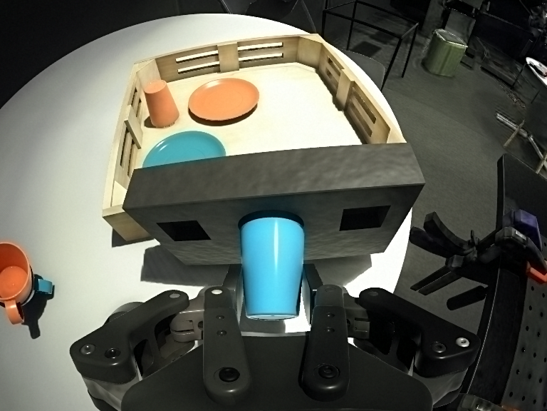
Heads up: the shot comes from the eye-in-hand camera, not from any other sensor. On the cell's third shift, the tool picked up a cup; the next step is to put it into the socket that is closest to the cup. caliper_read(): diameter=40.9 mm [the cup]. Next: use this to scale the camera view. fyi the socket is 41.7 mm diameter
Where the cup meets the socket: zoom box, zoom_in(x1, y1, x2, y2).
zoom_in(150, 130, 350, 330)
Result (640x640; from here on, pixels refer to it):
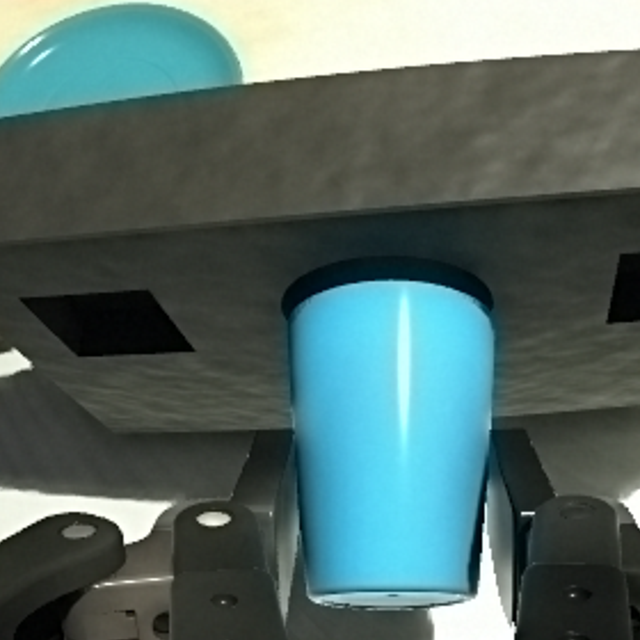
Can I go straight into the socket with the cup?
No. Move the cup 0.7 mm left and 2.3 mm to the near side. Then slide it straight in.
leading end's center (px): x=391, y=327
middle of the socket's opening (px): x=387, y=309
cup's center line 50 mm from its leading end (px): x=392, y=581
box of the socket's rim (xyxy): [281, 255, 493, 352]
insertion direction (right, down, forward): [-0.02, -0.85, 0.52]
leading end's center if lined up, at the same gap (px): x=387, y=322
